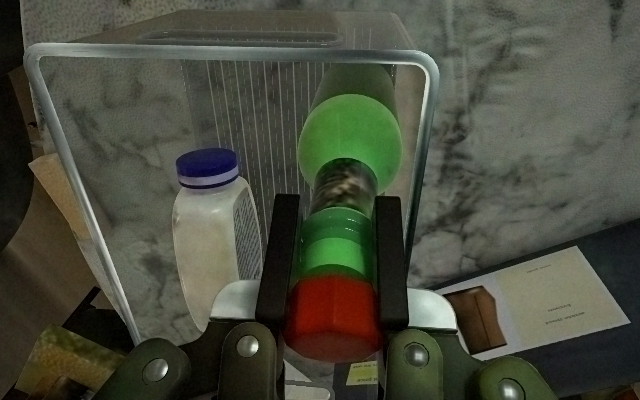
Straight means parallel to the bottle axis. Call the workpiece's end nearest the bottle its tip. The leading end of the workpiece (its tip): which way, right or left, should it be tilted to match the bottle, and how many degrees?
Right, 3.8°

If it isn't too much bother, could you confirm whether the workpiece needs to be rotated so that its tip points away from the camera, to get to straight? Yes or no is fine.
Yes

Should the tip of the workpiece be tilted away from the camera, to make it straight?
Yes

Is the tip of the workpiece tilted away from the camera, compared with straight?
No

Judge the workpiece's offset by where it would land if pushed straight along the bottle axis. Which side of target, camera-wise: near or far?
Near.
